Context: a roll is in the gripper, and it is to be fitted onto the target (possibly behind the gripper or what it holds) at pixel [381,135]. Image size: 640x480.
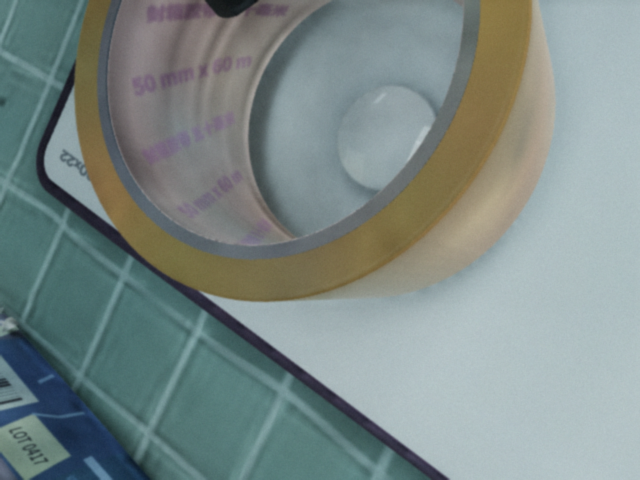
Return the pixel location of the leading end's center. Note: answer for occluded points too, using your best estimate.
x=366, y=121

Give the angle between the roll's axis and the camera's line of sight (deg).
26 degrees

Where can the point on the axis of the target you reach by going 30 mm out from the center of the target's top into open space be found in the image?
x=336, y=105

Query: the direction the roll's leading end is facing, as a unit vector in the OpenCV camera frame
[0.42, 0.08, 0.90]

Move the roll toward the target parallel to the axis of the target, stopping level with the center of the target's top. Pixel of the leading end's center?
x=370, y=123

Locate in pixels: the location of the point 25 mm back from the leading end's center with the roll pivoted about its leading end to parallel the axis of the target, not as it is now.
x=327, y=94

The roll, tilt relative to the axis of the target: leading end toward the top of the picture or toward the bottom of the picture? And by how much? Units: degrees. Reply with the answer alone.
0 degrees

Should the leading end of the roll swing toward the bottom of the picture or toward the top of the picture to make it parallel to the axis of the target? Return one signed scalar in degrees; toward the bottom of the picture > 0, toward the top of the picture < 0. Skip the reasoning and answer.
0

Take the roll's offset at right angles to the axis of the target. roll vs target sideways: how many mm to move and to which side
3 mm, right

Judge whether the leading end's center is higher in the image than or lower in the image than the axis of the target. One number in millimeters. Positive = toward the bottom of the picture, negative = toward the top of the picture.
-4

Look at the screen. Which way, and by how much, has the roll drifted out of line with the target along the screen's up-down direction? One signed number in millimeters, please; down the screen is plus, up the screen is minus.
-4 mm
